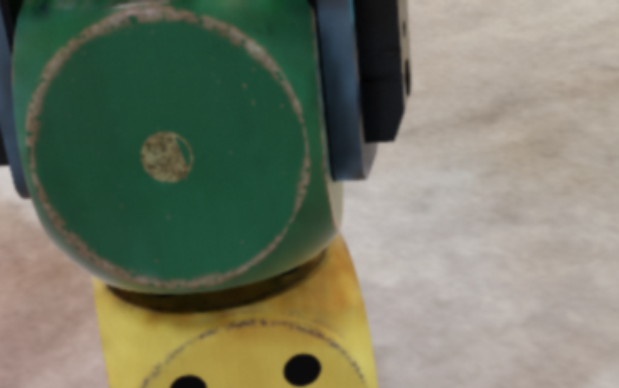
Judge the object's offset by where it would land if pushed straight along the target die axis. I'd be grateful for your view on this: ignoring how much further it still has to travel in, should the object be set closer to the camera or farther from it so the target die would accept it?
farther
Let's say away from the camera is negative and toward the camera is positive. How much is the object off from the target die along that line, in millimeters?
+6 mm
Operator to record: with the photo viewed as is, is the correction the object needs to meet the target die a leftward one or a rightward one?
Rightward
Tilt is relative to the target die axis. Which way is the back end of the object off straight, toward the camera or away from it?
Away from the camera, by 5.4°.
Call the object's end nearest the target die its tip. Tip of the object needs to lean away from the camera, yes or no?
Yes
